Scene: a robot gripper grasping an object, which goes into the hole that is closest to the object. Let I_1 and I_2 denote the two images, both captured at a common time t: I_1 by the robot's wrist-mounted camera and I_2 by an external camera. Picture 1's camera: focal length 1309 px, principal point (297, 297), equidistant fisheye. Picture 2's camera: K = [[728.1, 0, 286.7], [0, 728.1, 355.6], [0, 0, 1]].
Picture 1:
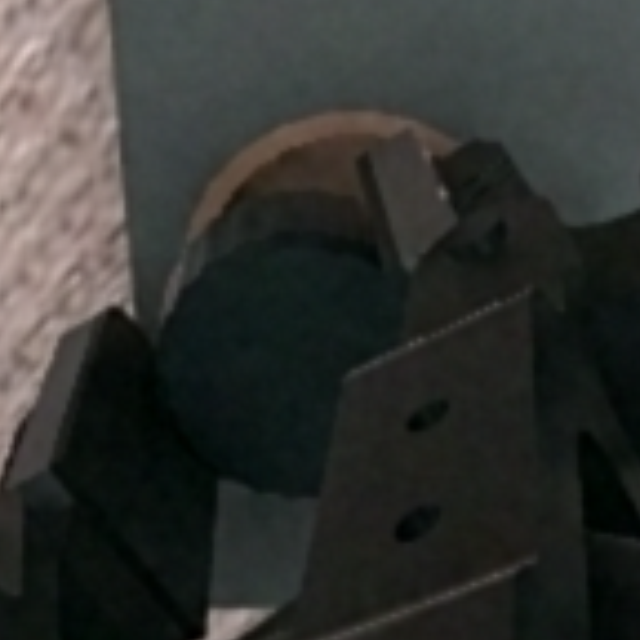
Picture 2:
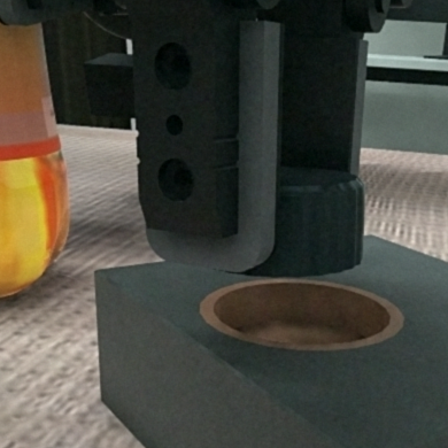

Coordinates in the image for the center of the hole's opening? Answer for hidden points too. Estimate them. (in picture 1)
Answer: (353, 275)
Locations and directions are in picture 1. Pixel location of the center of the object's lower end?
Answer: (303, 322)
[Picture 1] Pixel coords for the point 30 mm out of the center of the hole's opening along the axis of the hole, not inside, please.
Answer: (368, 397)
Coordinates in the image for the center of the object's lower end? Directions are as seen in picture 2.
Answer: (279, 256)
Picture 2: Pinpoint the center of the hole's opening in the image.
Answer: (301, 310)
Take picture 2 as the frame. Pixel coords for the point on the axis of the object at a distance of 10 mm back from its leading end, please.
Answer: (280, 203)
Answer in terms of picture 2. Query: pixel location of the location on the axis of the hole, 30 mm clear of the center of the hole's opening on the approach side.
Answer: (312, 158)
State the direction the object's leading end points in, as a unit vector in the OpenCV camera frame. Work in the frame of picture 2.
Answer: [-0.02, 0.93, 0.36]
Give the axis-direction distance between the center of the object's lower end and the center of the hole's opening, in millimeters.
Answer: 12.0
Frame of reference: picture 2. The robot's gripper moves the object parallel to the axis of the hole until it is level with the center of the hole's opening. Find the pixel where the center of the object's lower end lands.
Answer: (276, 315)
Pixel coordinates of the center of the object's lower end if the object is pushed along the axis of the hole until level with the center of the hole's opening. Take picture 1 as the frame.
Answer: (301, 278)
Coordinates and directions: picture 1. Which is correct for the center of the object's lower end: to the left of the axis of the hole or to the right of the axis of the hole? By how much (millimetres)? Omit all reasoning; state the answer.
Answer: 6.2 mm left
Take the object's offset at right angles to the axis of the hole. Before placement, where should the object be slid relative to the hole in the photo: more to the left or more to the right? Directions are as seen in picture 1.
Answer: It should be slid more to the right.
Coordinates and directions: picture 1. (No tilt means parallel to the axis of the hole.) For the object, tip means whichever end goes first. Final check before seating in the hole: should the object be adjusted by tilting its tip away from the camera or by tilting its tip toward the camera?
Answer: It should be adjusted by tilting its tip 4° toward the camera.
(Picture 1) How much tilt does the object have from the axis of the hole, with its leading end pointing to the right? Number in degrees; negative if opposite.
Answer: 0
